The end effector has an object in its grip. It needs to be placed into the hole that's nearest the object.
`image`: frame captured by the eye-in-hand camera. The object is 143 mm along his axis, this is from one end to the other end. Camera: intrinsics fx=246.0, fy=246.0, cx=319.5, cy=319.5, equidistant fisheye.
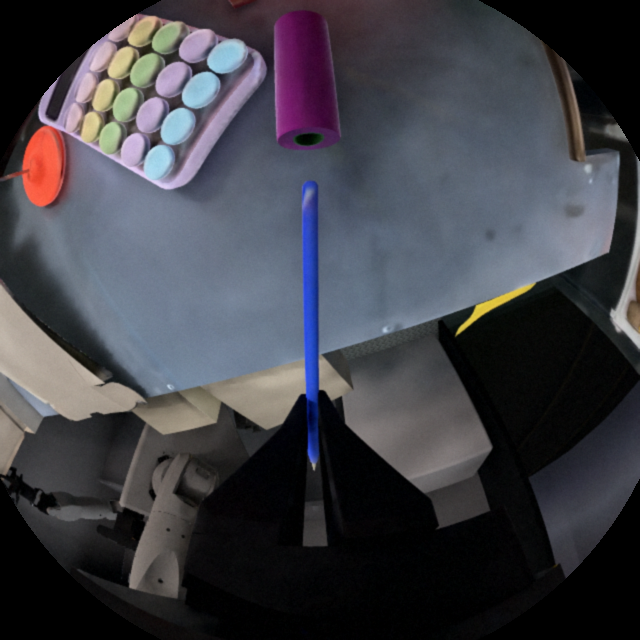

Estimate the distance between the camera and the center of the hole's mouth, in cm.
8.8 cm
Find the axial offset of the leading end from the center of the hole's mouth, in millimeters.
12.8
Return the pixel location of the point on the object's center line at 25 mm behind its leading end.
(310, 247)
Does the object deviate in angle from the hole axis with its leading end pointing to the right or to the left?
right
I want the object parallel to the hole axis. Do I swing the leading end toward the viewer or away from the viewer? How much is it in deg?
1 deg toward
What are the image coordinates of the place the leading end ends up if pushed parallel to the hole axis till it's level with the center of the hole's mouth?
(308, 149)
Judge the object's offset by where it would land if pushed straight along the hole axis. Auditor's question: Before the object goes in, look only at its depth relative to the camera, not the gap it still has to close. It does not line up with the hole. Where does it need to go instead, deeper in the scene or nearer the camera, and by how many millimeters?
Nearer the camera, 9.8 mm
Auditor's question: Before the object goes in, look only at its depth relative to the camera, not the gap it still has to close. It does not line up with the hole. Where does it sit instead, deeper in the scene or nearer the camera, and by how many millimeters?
Deeper in the scene, 9.8 mm
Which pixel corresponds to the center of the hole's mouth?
(308, 139)
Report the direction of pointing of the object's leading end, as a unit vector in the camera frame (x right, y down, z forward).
[0.00, -0.95, -0.31]
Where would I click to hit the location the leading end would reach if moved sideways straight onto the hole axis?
(311, 174)
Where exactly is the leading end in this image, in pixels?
(310, 181)
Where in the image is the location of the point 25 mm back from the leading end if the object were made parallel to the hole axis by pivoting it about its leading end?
(314, 247)
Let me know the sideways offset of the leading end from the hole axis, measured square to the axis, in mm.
9.8
